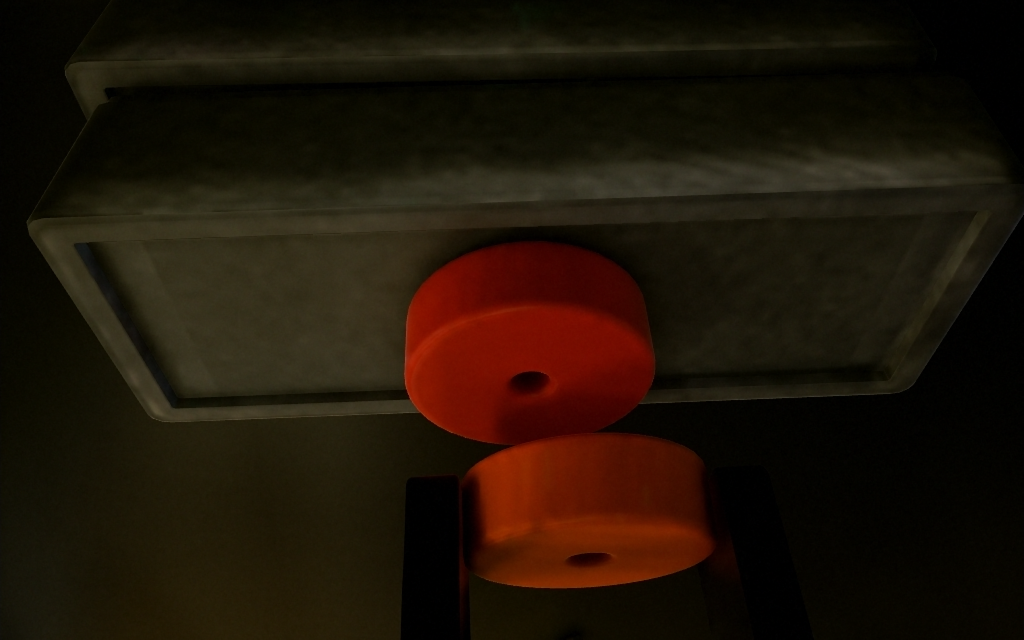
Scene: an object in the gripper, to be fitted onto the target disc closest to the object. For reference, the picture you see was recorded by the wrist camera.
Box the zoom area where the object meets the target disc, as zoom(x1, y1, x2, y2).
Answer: zoom(340, 120, 840, 620)
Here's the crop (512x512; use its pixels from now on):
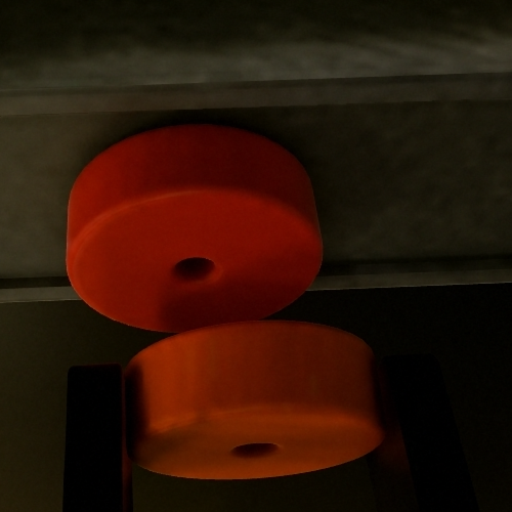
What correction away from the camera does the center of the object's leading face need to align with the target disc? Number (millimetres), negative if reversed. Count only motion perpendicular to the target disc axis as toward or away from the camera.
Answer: -11.6
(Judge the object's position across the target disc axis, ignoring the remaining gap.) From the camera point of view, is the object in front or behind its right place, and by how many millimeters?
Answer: Behind, 11.6 mm
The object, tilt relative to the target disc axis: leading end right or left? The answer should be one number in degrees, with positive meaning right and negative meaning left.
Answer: 0
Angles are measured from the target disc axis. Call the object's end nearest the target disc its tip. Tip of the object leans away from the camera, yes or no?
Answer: No
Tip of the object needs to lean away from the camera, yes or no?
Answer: Yes
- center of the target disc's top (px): (195, 273)
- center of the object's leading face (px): (247, 366)
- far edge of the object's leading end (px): (248, 403)
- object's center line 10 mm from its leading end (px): (254, 439)
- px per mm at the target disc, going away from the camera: 4.2
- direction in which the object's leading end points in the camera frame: [-0.05, -0.86, 0.50]
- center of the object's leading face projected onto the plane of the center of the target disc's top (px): (243, 315)
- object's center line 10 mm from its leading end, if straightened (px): (254, 435)
